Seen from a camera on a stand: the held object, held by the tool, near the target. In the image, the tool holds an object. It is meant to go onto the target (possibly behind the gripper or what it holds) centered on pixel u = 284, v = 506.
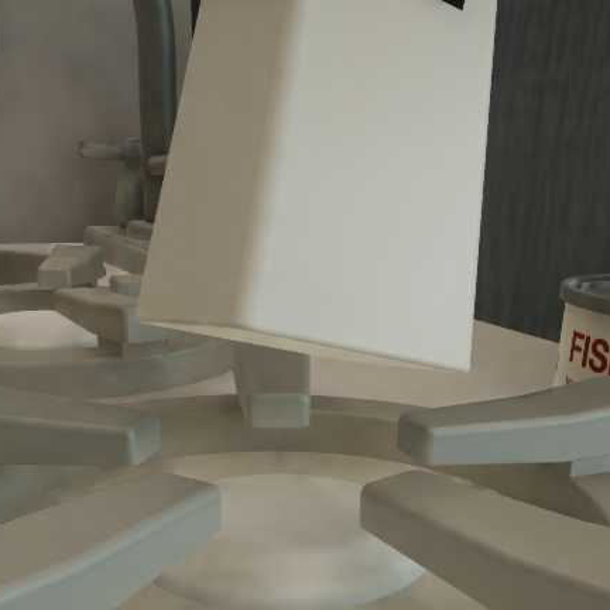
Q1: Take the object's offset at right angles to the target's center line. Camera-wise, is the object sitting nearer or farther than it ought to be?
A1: nearer

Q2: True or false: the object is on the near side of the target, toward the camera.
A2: True

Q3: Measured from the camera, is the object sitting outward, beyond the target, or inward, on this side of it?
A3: Inward

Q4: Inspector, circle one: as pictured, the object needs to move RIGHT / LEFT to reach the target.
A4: Left

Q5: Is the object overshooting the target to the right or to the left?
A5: right

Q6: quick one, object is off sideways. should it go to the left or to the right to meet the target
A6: to the left

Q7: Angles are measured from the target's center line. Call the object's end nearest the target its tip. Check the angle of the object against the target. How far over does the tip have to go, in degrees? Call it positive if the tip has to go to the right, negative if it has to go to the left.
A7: +8°

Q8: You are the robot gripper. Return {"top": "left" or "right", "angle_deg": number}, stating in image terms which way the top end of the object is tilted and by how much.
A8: {"top": "right", "angle_deg": 8}

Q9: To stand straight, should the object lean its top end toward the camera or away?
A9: toward
